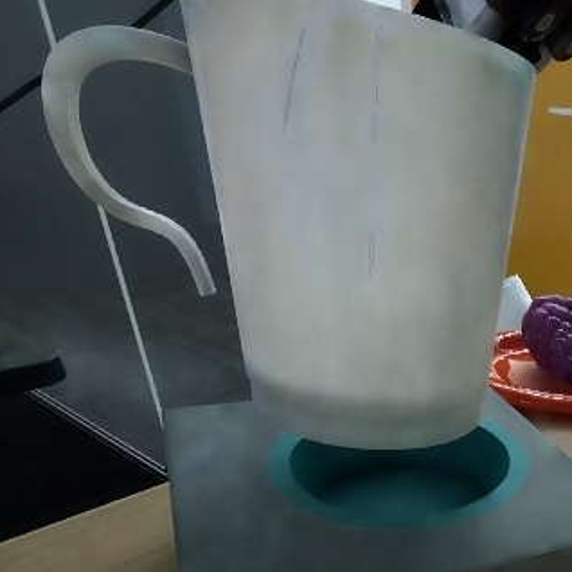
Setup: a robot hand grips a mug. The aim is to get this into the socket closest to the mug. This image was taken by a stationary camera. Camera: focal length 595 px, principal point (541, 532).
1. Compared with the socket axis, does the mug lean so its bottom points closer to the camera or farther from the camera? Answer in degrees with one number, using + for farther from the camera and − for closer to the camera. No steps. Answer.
-3
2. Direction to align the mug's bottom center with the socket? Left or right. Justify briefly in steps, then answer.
Bottom at (372, 403), socket at (403, 455)
Gap along the axis ≈ 19.0 mm
Pushed straight in, it lands at (376, 461)
Its miss has a component of 27.1 px left
Scale that way ≈ 3.3 px/mm
Offset = 27.1 / 3.3 = 8.2 mm
So: right
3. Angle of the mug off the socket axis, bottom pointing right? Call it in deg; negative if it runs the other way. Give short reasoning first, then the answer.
Bottom at (372, 403)
50 mm back along its center line: (375, 210)
If it were straight, that would be at (359, 209)
The difference has a component of 15.5 px right
At about 4.25 px/mm, that's 15.5 / 4.25 = 3.6 mm
Its tail end leans asin(3.6 / 50) = 4° that way, so its bottom points left
So: -4
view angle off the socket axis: 62 deg
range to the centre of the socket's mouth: 19.5 cm
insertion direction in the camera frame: [-0.10, 0.82, 0.57]
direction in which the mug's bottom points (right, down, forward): [-0.16, 0.85, 0.51]
